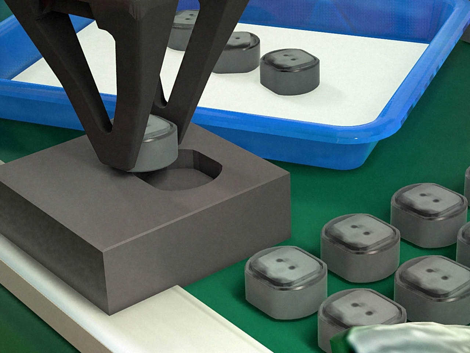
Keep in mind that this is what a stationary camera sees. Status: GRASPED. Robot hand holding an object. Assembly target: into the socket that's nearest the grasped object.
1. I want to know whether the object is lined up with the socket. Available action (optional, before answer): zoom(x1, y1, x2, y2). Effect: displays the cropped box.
zoom(10, 60, 290, 340)
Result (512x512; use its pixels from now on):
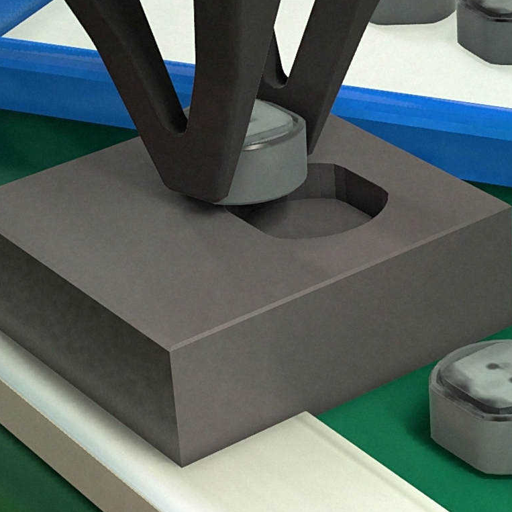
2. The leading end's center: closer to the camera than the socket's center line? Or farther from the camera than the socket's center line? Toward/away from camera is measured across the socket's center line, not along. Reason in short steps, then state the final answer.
Leading end at [238, 180], socket at [306, 199]
Gap along the axis ≈ 0.7 mm
Pushed straight in, it lands at [239, 183]
Its miss has a component of 21.4 px farther from the camera
Scale that way ≈ 2.24 px/mm
Offset = 21.4 / 2.24 = 9.6 mm
Final answer: farther
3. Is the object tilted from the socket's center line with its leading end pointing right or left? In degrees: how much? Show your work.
Leading end at [238, 180]
10 mm back along its center line: [236, 134]
If it were straight, that would be at [235, 135]
The difference has a component of 1.6 px right
At about 4.96 px/mm, that's 1.6 / 4.96 = 0.3 mm
Its back end leans asin(0.3 / 10) = 2° that way, so its leading end points left
Final answer: left, 2°
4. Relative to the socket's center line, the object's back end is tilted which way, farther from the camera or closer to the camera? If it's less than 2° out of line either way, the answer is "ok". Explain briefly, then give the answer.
If it were straight, the object would be seen about 63° from end-on
It's seen about 67° from end-on
Its back end leans 67 - 63 = 4° farther from the camera, so its leading end points closer to the camera
Final answer: farther
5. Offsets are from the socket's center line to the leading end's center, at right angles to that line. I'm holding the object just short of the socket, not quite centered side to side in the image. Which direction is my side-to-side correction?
Rightward.
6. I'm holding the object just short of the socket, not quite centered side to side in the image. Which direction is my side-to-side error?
Leftward.
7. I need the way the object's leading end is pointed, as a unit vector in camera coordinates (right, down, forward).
[0.01, 0.91, 0.41]
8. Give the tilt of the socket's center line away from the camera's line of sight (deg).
63°
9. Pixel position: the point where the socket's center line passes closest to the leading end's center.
[305, 196]
